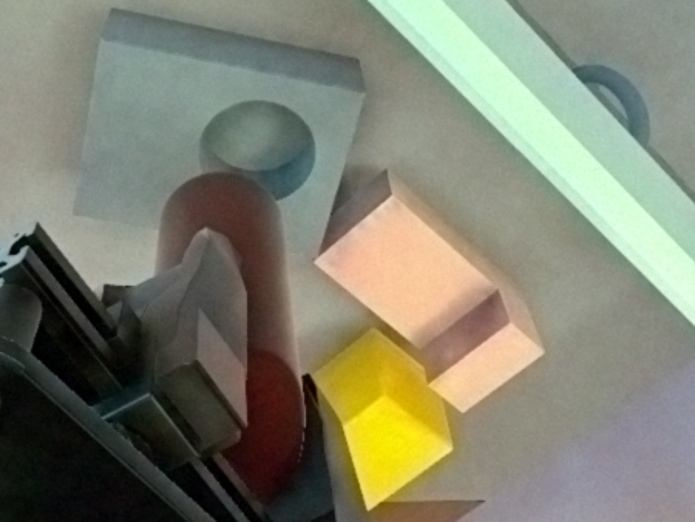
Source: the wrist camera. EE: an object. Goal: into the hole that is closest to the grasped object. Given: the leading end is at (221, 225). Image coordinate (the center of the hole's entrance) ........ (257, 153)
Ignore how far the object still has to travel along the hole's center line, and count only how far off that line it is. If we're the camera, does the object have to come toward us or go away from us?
toward us
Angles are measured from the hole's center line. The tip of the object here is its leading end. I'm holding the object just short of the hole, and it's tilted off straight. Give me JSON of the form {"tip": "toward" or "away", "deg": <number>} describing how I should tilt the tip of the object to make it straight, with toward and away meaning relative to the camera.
{"tip": "toward", "deg": 4}
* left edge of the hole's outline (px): (198, 151)
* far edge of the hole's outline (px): (255, 203)
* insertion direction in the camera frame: [-0.04, -0.46, 0.88]
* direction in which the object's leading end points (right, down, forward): [-0.07, -0.40, 0.92]
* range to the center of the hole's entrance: 24.3 cm
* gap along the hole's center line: 26.4 mm
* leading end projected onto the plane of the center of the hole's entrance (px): (224, 167)
